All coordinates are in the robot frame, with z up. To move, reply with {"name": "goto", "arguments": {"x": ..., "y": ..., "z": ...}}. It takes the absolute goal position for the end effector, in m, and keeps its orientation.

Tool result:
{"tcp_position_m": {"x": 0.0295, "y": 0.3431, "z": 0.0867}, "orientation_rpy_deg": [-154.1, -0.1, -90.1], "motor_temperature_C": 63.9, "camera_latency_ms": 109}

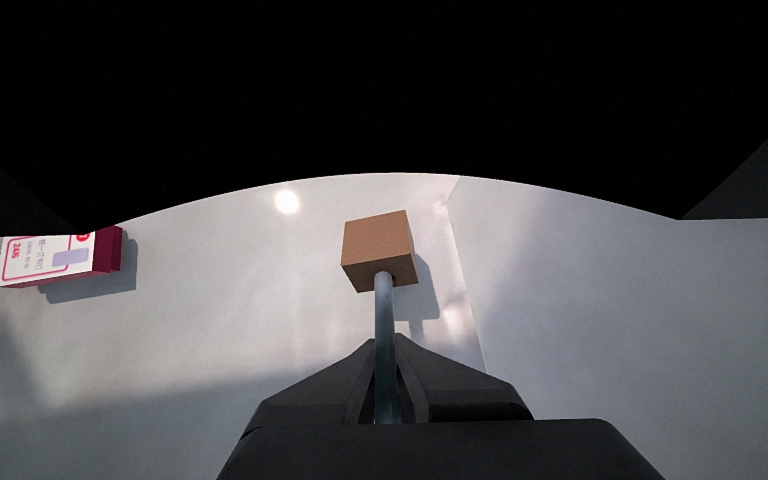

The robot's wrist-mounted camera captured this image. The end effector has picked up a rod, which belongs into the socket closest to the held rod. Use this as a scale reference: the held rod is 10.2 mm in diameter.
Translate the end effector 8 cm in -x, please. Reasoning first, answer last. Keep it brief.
Now at {"x": 0.0295, "y": 0.3431, "z": 0.0867}
Move by {"x": -0.0800, "y": 0.0000, "z": 0.0000}
x: 0.0295 - 0.0800 = -0.0505
y: 0.3431 + 0.0000 = 0.3431
z: 0.0867 + 0.0000 = 0.0867
=> {"name": "goto", "arguments": {"x": -0.0505, "y": 0.3431, "z": 0.0867}}

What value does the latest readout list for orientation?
[-154.1, -0.1, -90.1]
